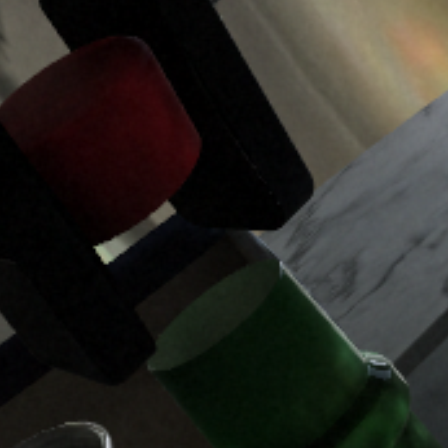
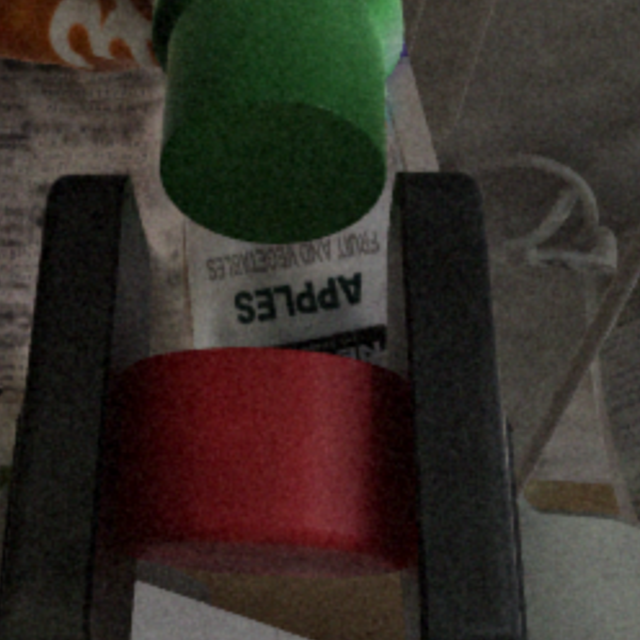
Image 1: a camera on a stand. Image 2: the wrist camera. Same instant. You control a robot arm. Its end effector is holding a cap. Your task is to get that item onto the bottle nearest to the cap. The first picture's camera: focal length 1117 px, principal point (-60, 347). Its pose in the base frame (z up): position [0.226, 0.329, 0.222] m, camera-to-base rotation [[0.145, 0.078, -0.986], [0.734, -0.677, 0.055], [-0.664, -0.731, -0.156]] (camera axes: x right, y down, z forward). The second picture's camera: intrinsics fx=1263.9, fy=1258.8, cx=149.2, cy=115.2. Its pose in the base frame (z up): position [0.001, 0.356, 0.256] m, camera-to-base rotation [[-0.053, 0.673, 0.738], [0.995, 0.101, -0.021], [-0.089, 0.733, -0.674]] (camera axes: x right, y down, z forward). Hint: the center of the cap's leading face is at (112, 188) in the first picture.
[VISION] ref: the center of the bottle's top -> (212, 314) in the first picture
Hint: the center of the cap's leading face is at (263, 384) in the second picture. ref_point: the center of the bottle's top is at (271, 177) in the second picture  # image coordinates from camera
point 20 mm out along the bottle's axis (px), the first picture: (110, 195)
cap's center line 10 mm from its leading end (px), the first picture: (70, 124)
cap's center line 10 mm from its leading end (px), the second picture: (260, 508)
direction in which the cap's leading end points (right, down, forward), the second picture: [0.07, -0.90, 0.43]
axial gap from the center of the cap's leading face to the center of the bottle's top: 21 mm
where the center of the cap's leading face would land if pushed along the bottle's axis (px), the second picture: (269, 192)
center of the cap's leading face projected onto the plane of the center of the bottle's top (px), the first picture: (219, 314)
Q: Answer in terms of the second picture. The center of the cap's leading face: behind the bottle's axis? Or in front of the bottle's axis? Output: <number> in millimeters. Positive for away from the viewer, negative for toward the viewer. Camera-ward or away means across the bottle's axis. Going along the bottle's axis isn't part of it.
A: 2
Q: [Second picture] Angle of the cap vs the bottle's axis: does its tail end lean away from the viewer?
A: yes
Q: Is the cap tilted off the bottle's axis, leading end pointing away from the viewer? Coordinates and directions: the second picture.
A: no
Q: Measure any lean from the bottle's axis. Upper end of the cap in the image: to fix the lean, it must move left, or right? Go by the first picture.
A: left
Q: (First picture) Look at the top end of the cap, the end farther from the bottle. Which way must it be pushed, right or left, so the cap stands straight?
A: Left
